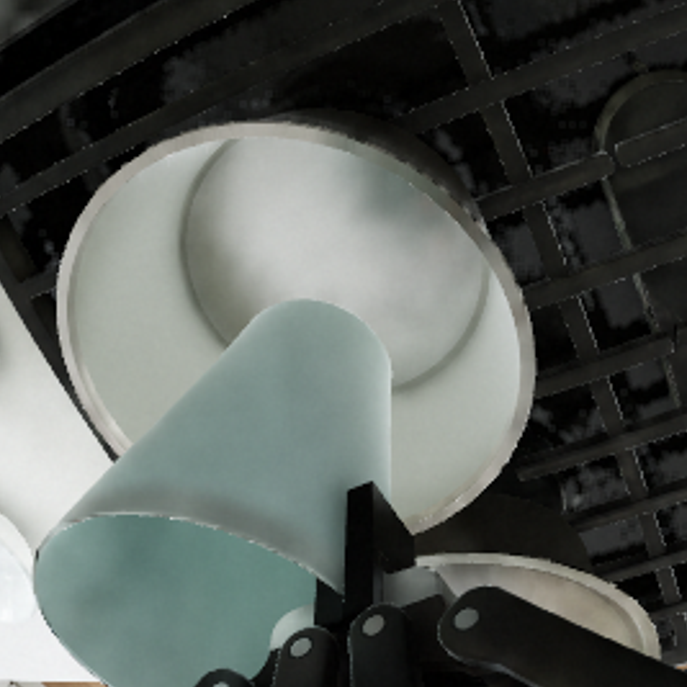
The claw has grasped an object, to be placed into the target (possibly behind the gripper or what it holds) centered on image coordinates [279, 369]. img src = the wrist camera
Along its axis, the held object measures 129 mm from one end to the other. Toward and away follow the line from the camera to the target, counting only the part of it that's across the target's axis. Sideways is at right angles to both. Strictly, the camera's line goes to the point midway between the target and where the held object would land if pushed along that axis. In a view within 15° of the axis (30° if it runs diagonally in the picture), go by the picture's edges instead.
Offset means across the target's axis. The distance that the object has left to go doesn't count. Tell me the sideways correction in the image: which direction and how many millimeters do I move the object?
Left, 11 mm
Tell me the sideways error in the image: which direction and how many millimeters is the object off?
Right, 11 mm
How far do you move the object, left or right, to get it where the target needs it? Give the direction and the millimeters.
11 mm left
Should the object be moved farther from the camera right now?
Yes
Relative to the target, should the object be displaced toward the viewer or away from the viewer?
Away from the viewer
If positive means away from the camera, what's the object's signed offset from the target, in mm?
-11 mm
